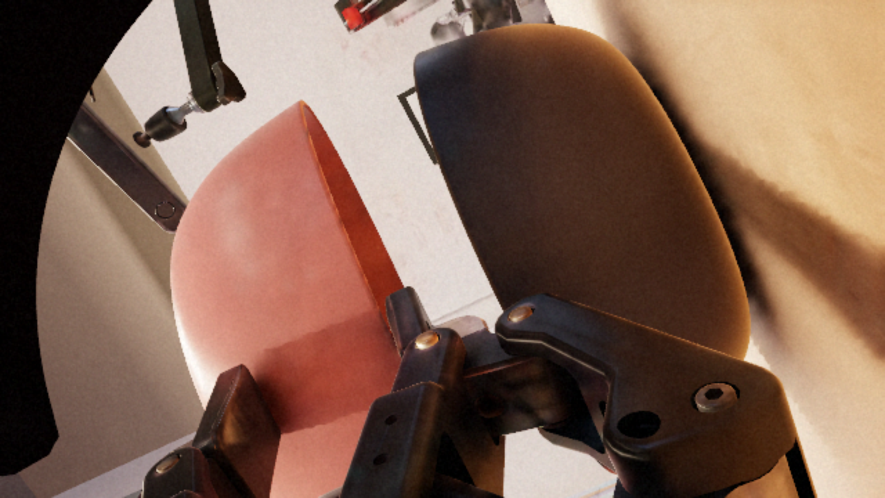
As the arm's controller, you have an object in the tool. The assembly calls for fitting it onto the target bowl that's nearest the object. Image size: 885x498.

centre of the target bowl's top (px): (525, 255)
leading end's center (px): (404, 311)
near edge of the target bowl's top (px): (483, 275)
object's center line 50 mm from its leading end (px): (282, 367)
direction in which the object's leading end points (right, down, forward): [0.91, -0.41, 0.03]
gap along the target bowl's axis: 47 mm
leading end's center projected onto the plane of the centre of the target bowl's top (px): (517, 258)
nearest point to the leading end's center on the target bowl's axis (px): (419, 305)
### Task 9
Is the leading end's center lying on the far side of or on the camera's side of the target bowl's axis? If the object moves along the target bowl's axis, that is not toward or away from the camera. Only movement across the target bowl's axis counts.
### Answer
camera's side
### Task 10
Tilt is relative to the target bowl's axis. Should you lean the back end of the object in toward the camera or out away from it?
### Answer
away
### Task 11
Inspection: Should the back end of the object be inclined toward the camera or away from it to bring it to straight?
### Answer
The back end should be inclined 16° away from the camera.
